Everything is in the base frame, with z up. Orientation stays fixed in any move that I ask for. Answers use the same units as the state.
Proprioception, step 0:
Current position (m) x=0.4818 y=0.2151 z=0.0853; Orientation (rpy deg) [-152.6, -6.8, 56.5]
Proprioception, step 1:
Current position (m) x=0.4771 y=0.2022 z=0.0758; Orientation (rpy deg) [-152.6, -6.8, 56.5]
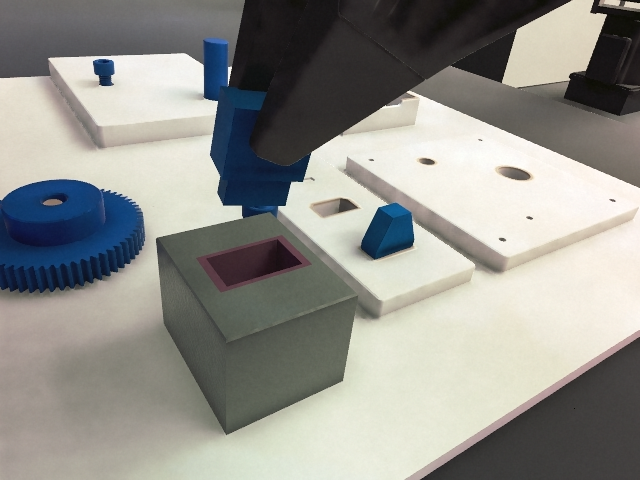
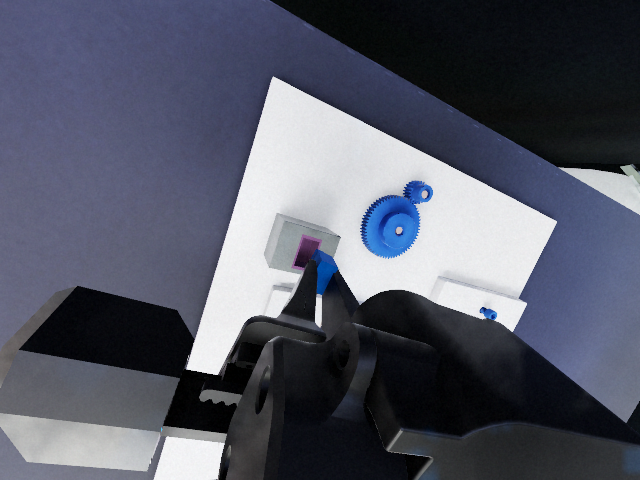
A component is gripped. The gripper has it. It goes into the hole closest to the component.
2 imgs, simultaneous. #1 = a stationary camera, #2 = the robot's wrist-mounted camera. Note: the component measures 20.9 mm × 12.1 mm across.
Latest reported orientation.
[-152.6, -6.8, 56.5]
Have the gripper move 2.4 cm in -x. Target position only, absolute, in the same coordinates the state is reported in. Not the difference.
x=0.4531 y=0.2022 z=0.0758
